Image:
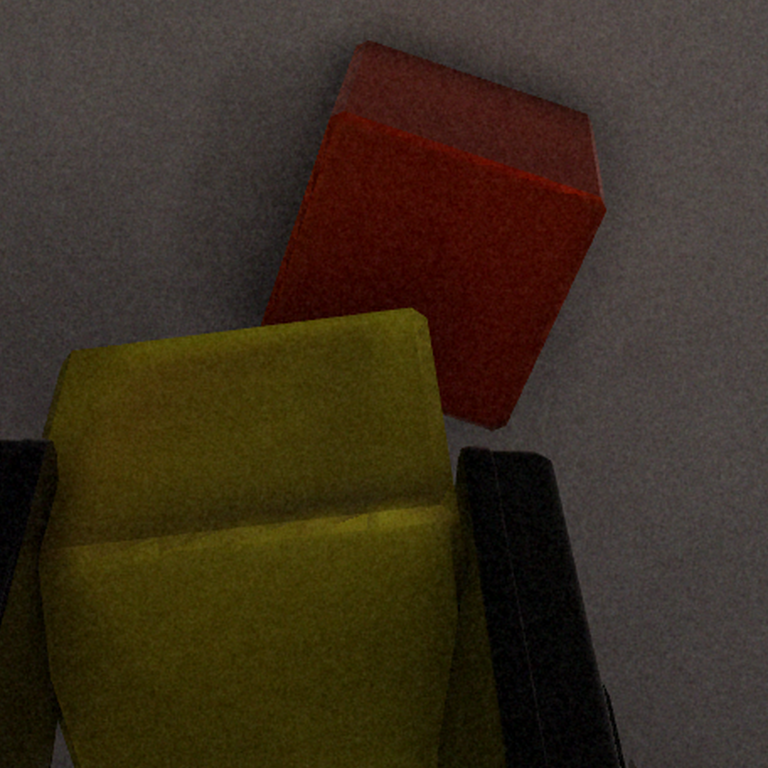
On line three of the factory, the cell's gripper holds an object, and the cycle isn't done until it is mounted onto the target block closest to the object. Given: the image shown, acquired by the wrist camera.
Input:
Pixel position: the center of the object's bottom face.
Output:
x=269, y=472
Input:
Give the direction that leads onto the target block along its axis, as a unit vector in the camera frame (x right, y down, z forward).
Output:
[0.15, -0.50, 0.85]
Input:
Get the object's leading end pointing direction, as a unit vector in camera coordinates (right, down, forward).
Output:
[0.01, -0.55, 0.83]
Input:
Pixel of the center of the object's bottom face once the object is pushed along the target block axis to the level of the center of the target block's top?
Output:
x=313, y=313
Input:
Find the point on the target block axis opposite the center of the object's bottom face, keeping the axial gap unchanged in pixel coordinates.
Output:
x=401, y=439
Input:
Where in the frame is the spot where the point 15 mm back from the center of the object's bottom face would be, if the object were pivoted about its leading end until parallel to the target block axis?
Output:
x=240, y=574
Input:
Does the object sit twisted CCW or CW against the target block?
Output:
It sits twisted 25° CCW.
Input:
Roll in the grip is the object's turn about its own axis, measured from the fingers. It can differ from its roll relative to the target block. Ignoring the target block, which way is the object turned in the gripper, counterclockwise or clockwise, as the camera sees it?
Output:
It's turned counterclockwise in the gripper.
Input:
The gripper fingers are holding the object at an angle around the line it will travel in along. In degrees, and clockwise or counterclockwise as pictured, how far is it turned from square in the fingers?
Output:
11 degrees, counterclockwise
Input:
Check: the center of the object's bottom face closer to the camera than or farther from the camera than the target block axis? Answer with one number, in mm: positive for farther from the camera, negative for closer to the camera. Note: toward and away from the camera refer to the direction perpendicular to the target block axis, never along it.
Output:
6
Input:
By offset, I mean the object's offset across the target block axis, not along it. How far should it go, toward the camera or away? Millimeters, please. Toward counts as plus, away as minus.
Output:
+6 mm
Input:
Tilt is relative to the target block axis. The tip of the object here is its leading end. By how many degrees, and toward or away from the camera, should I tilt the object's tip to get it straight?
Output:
2 degrees, away from the camera.
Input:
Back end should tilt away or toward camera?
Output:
toward
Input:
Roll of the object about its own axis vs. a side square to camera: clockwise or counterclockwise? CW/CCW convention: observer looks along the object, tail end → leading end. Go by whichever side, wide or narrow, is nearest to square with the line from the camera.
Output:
counterclockwise
